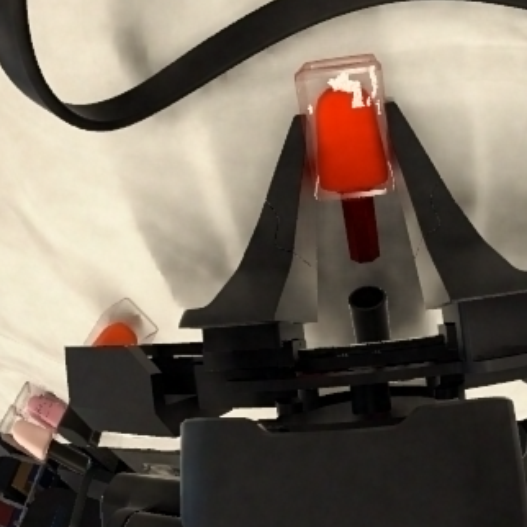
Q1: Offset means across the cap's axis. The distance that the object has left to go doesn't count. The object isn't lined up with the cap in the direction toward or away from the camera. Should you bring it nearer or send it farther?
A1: Nearer
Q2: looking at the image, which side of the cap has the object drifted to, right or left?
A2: right
